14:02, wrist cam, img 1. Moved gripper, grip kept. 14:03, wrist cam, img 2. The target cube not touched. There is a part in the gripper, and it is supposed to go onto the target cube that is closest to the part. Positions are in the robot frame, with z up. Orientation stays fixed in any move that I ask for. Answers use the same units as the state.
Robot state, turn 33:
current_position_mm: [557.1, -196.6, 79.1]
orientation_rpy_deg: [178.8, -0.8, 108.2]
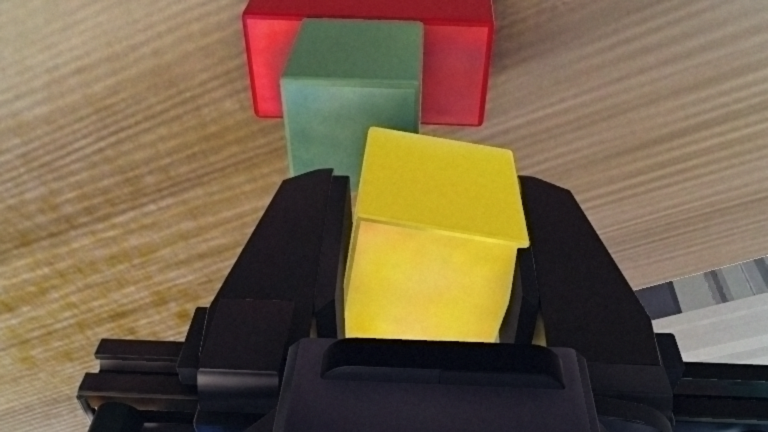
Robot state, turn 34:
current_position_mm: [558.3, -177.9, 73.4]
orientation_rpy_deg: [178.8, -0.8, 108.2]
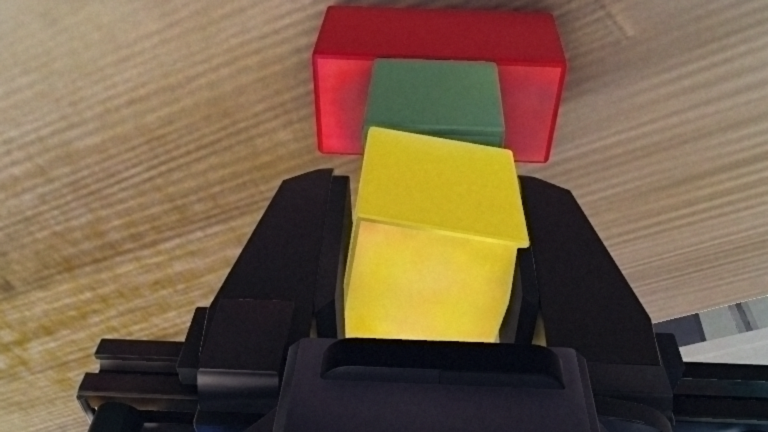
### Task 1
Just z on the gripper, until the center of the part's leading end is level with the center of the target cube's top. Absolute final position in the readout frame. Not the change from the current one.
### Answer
[558.3, -177.9, 69.2]
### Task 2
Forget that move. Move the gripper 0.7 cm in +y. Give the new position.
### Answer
[558.3, -170.9, 73.4]
